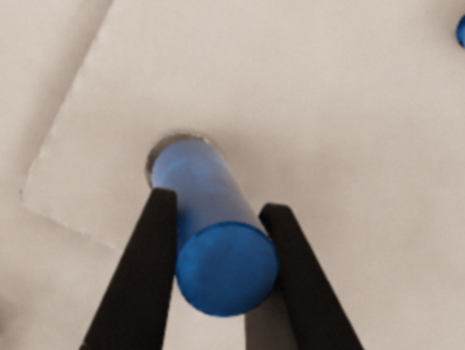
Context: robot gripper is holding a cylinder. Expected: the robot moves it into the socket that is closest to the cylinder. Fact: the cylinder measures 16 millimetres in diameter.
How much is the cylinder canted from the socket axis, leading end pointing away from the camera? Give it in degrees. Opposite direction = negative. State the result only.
-2
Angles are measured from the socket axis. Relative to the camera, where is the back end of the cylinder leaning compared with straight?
Away from the camera
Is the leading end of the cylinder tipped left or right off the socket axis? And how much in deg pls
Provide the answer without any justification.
Left, 2°
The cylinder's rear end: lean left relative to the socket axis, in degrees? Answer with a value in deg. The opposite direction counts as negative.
-2
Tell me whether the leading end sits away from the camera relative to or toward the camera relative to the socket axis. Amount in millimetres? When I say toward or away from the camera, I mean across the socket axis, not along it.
Toward, 4 mm
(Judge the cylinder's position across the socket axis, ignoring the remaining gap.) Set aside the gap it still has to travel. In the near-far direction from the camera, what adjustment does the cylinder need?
Move it farther from the camera.
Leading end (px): (189, 175)
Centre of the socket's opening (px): (182, 169)
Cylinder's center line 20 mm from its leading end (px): (202, 207)
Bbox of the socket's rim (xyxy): [146, 133, 219, 204]
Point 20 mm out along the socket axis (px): (190, 195)
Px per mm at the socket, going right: 4.3
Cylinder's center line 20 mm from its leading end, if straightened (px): (198, 205)
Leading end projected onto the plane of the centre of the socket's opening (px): (182, 152)
